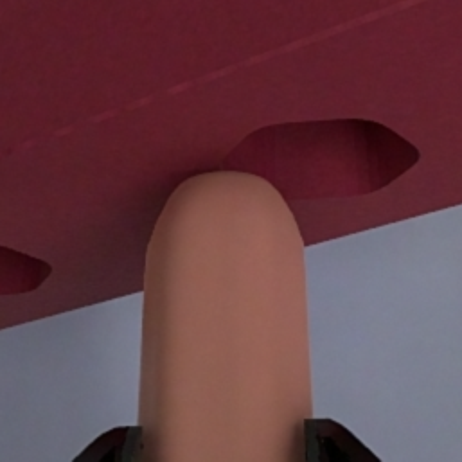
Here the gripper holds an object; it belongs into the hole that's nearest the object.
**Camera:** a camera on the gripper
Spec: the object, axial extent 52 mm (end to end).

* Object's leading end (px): [225, 190]
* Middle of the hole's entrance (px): [319, 162]
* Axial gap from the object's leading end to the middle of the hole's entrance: 1.2 mm
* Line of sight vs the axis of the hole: 66°
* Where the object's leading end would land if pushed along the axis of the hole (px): [225, 181]

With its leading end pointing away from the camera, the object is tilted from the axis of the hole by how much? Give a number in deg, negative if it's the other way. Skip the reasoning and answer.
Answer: 1

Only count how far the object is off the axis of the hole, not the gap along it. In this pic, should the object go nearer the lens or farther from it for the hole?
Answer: Nearer

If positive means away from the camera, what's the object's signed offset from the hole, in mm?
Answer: +5.4 mm
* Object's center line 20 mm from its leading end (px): [225, 343]
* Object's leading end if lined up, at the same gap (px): [320, 170]
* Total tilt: 1°
